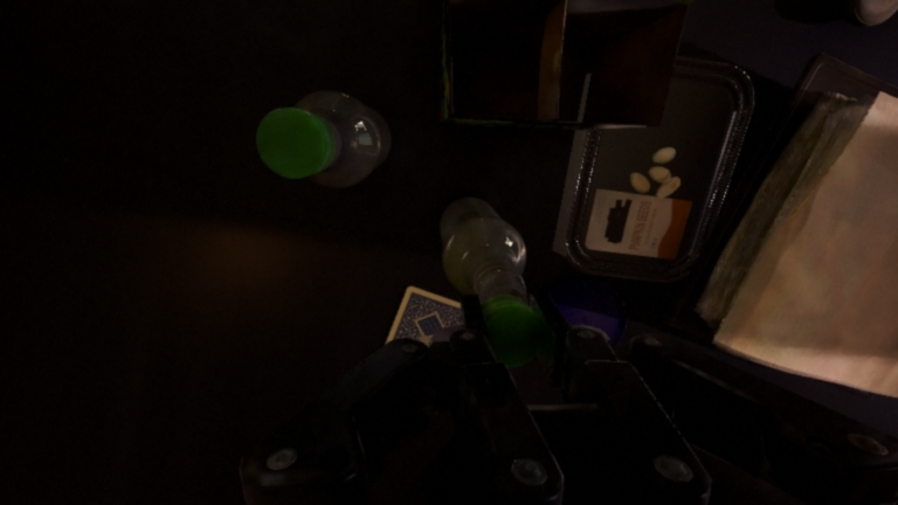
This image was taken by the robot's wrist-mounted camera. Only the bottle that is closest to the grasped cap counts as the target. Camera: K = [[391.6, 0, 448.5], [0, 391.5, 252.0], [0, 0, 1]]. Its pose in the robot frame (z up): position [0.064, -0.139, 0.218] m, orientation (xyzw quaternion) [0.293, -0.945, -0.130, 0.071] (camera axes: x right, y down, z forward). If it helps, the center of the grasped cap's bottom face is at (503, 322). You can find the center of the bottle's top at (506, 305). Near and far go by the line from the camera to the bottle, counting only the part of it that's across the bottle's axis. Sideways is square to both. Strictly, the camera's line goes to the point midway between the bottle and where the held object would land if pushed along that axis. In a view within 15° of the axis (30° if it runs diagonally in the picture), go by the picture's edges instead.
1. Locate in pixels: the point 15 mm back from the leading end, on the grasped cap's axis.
(510, 335)
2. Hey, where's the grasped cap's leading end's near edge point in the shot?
(491, 296)
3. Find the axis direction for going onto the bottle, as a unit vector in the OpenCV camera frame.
[-0.06, -0.29, 0.96]
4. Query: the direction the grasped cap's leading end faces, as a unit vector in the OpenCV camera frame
[-0.03, -0.15, 0.99]
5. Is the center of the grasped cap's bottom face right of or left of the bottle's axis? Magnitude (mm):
left, 4.2 mm
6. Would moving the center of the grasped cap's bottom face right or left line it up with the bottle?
right
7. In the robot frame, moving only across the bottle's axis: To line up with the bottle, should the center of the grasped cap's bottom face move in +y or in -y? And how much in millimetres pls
-y, 5.8 mm
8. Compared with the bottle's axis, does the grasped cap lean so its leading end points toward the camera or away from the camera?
away
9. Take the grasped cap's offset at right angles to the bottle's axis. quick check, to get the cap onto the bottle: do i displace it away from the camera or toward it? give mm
toward the camera, 4.2 mm
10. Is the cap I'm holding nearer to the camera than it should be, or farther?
It's farther than it should be.
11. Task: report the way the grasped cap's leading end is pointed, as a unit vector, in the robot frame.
[-0.10, 0.10, -0.99]
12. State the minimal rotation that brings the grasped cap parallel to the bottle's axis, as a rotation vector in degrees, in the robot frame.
[-6, -6, 0]
